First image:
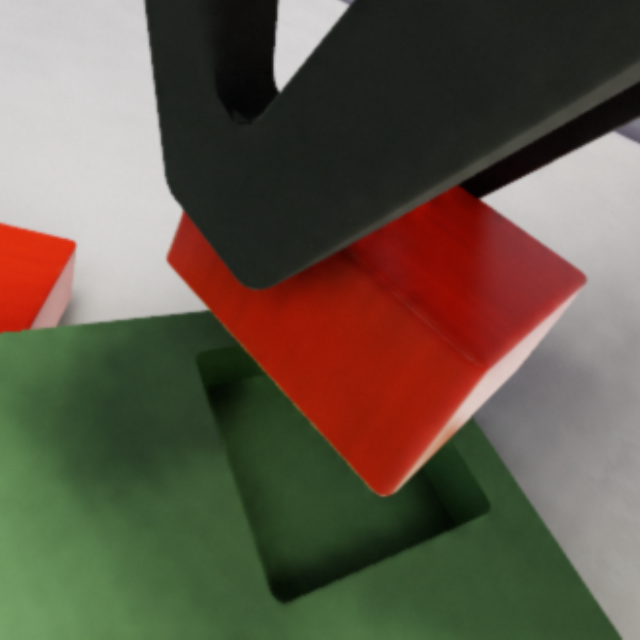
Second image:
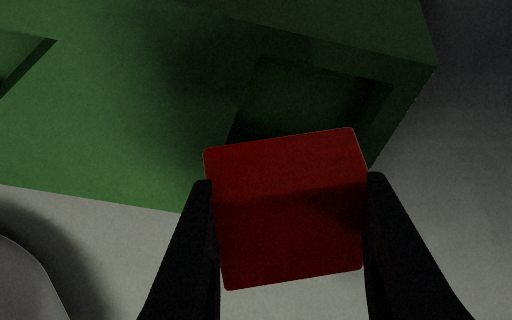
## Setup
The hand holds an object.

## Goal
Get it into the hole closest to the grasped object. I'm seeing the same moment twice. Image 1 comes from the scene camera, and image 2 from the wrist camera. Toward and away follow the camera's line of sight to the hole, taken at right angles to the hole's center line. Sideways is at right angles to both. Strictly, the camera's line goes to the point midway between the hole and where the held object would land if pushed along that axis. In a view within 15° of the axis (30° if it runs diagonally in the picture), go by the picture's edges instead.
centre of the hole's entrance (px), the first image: x=340, y=429
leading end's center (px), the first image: x=354, y=320
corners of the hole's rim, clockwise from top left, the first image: x=192, y=352, x=379, y=324, x=495, y=510, x=275, y=607
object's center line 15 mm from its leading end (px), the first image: x=417, y=213
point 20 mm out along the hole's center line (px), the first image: x=396, y=338
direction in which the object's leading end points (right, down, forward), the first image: [-0.41, 0.80, 0.43]
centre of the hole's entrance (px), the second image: x=304, y=119
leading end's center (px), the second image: x=280, y=185
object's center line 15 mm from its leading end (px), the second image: x=292, y=239
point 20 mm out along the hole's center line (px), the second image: x=309, y=180
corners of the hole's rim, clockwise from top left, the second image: x=258, y=53, x=395, y=84, x=341, y=173, x=222, y=151
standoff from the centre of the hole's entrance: 2.4 cm
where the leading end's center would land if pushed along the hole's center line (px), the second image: x=277, y=111
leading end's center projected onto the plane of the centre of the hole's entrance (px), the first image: x=292, y=436
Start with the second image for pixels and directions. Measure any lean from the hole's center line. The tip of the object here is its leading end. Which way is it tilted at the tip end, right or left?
left
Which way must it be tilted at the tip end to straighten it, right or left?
right
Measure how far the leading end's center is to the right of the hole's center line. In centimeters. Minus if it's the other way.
-0.7
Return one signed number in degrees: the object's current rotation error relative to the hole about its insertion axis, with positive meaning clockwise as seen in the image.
-19.6
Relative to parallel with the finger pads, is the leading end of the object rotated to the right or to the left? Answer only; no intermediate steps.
left
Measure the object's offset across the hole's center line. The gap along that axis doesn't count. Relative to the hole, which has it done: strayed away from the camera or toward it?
toward
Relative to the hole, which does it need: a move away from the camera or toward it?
away
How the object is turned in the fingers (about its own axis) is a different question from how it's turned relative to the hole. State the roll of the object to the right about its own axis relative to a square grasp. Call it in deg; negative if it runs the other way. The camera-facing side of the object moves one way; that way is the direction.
-0.7
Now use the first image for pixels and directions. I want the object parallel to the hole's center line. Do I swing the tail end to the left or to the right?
left
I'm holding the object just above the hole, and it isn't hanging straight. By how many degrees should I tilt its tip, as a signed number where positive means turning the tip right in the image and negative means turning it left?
1.7°
